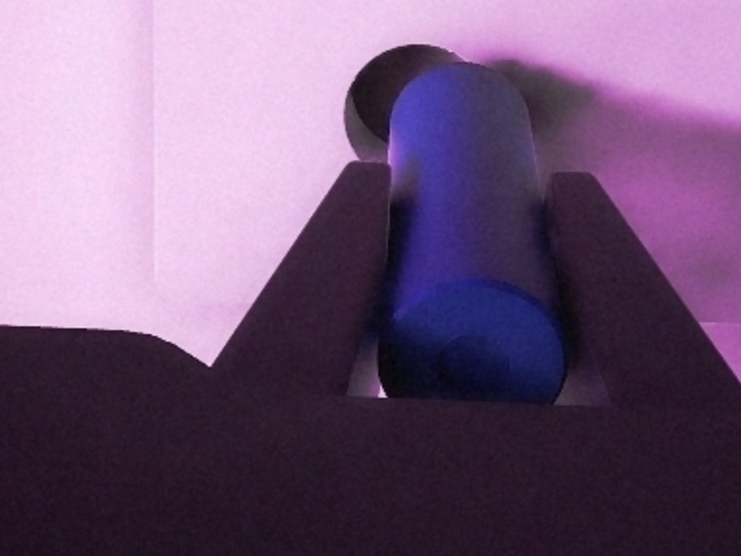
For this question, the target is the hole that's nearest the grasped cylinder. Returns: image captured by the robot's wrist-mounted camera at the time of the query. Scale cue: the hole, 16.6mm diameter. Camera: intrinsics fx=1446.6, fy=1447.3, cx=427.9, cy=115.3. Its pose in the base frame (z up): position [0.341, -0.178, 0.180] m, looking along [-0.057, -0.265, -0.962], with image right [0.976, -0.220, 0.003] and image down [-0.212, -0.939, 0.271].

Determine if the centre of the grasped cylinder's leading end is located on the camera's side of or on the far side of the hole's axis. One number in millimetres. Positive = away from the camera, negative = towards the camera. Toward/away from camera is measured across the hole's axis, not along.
-0.1
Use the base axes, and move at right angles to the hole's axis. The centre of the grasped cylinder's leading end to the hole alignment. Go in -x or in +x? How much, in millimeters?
-x, 4.6 mm
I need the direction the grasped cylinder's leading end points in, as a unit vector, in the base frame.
[0.03, 0.12, -0.99]
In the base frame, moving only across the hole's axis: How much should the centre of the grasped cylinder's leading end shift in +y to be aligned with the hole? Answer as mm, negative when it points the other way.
+0.8
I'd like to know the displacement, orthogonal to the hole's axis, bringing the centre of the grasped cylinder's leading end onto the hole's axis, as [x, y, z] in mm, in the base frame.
[-4.6, 0.8, 0.0]
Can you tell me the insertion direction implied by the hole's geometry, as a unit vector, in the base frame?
[0.00, 0.00, -1.00]
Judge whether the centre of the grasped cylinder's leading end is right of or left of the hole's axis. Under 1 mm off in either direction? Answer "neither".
right
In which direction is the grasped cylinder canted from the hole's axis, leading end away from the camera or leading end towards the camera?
towards
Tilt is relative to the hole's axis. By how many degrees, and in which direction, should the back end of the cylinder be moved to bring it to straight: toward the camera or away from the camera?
7°, toward the camera
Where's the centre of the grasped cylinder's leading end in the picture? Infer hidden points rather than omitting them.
[459, 125]
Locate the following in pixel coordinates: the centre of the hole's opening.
[418, 116]
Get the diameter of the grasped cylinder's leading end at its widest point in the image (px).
139 px
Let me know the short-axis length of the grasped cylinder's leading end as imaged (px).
127 px
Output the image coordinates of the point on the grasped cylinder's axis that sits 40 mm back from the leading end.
[470, 308]
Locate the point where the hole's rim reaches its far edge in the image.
[420, 186]
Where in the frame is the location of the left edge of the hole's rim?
[344, 118]
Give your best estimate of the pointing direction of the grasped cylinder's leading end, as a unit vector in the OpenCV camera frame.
[0.00, -0.39, 0.92]
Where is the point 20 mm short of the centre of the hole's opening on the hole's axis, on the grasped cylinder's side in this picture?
[417, 169]
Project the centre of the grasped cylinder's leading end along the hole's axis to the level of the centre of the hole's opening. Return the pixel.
[458, 114]
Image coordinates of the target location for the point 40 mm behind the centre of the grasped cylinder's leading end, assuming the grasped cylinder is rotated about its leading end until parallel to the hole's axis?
[471, 255]
